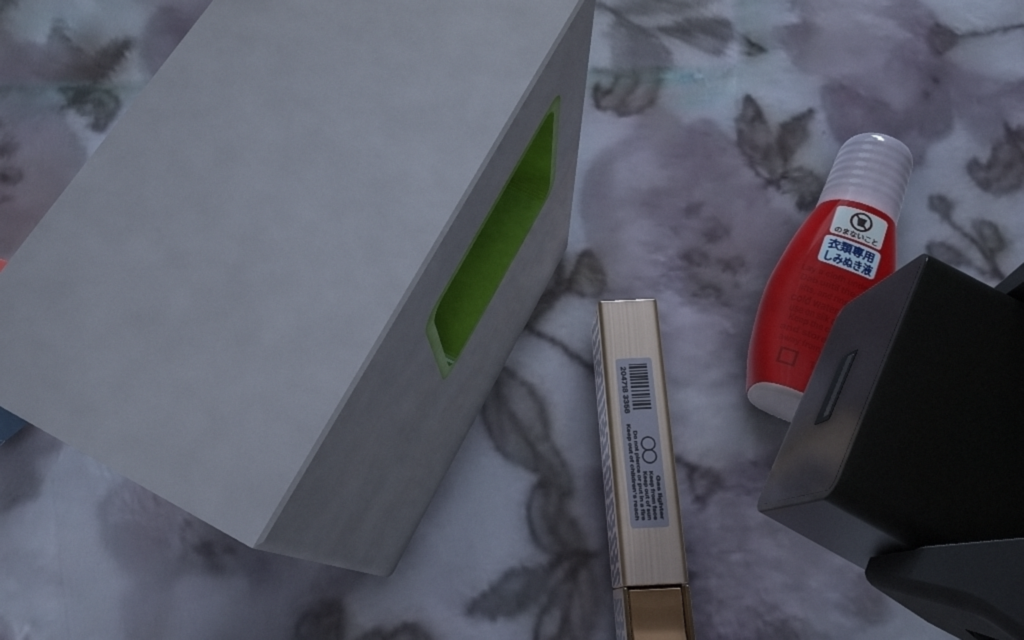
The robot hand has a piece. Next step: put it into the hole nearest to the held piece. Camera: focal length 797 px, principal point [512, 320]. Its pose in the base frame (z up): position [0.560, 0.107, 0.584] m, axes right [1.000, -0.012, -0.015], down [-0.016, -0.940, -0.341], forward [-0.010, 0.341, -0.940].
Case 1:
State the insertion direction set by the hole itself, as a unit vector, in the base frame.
[-0.89, 0.47, 0.00]
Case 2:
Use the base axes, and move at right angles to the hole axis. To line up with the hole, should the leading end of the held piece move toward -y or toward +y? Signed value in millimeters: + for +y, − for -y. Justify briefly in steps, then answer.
Move toward the bottom of the picture ≈ 1.7 mm, along [-0.43, -0.82, -0.38]
Move away from the viewer ≈ 7.8 mm, along [0.18, 0.34, -0.92]
y: 1.7 × -0.82 + 7.8 × 0.34 = 1.3 mm
So: 1.3
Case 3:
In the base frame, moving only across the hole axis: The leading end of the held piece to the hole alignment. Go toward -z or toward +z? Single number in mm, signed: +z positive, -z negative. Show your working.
Move toward the bottom of the picture ≈ 1.7 mm, along [-0.43, -0.82, -0.38]
Move away from the viewer ≈ 7.8 mm, along [0.18, 0.34, -0.92]
z: 1.7 × -0.38 + 7.8 × -0.92 = -7.8 mm
So: -7.8
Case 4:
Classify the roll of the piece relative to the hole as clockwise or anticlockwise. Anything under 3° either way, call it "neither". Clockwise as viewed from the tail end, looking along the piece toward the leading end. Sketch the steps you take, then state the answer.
Across its leading end, its midline runs from [785, 505] to [879, 279]
Matched to the hole, that would run from [785, 505] to [880, 278]
So it's rolled about 1° clockwise
So: neither
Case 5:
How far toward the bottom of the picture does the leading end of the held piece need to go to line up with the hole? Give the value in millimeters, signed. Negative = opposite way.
1.7
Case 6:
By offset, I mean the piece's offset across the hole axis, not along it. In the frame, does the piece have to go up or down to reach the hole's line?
It has to go down in the frame.
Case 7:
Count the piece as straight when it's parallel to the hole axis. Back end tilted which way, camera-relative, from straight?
Away from the camera.
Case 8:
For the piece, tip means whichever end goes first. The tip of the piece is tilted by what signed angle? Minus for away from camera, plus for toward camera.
+5°
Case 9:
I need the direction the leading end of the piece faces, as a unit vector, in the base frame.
[-0.87, 0.48, 0.11]
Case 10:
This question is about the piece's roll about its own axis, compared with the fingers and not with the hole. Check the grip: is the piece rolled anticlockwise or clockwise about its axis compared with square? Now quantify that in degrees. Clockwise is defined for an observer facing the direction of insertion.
anticlockwise, 1°
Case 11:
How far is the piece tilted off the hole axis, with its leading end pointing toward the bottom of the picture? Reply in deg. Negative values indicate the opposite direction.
-4
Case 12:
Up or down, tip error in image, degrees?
Up 4°
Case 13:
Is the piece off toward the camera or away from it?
toward
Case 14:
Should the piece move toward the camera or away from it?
away
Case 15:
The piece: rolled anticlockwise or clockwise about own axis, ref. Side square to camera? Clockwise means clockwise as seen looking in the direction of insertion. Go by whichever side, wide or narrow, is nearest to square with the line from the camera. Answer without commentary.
clockwise
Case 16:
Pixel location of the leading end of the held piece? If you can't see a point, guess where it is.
[835, 386]
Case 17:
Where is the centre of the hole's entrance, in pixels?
[499, 244]
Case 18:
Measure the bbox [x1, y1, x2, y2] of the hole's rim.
[432, 103, 554, 370]
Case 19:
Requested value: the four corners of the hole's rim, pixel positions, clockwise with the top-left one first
[554, 103], [549, 191], [449, 370], [432, 315]
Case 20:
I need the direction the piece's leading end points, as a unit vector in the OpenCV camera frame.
[-0.88, -0.48, 0.07]
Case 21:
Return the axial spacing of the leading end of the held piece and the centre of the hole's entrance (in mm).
59.2 mm
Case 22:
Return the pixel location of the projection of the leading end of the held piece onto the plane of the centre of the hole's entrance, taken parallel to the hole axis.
[494, 231]
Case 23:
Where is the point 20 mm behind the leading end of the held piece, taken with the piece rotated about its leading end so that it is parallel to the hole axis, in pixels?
[963, 444]
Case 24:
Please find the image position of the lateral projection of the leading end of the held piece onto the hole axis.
[820, 391]
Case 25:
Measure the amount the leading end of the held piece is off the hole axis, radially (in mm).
8.0 mm
